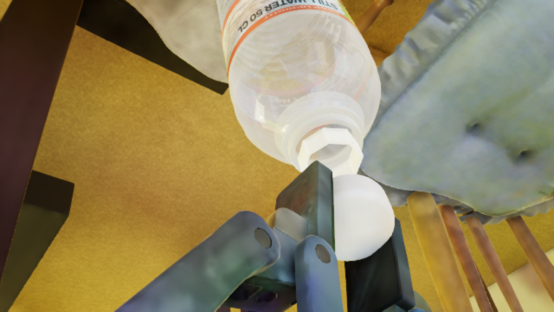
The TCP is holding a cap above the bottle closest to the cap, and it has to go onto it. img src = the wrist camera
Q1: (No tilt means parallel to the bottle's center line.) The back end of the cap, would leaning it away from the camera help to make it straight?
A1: Yes
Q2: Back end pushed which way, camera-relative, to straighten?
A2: Away from the camera.
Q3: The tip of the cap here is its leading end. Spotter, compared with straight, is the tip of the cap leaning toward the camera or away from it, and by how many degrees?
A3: Away from the camera, 15°
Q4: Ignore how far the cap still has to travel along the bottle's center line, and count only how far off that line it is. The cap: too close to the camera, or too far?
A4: Too far
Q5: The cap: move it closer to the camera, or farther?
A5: Closer
